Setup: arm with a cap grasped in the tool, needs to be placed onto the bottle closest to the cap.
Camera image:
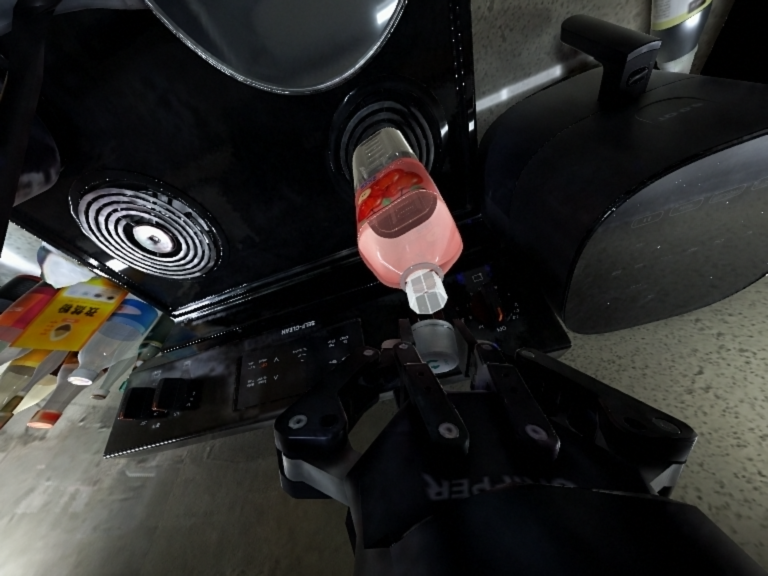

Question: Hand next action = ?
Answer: Swing the cap's tail end 6° to the right, pivoting on its leading end. Move the cap 4 mm to the right and 14 mm nearer to the camera. Then slide it straight on.
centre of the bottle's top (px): (428, 302)
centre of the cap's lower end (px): (430, 332)
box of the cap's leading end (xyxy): [407, 318, 453, 343]
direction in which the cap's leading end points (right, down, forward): [0.00, -0.73, 0.69]
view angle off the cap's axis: 58°
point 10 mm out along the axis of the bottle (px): (432, 314)
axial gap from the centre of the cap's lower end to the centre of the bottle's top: 14 mm
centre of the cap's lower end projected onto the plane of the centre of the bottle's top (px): (425, 316)
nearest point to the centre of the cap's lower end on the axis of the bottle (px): (433, 319)
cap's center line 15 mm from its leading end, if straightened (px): (436, 351)
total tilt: 6°
